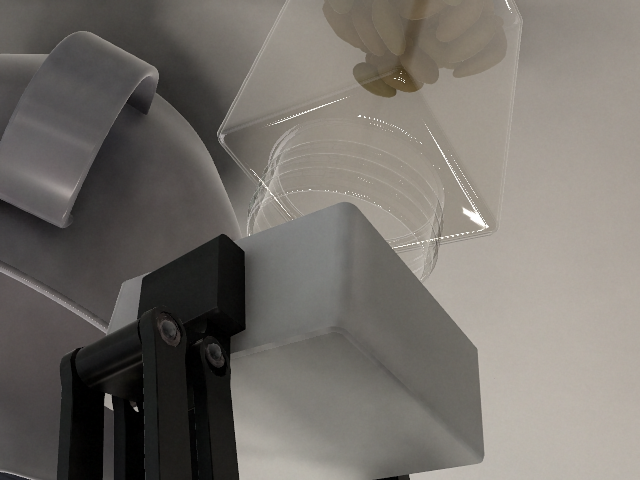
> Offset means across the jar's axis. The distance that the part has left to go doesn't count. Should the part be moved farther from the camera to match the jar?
Yes
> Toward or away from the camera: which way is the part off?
Toward the camera
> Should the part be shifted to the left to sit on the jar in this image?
No
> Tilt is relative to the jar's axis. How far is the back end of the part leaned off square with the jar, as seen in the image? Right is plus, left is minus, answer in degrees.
9°
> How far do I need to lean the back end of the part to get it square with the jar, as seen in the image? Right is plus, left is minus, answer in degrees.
-9°
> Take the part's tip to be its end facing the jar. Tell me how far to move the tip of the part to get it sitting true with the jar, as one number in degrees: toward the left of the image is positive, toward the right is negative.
-9°
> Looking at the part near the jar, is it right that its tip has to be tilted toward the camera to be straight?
Yes
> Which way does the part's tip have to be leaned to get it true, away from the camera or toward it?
Toward
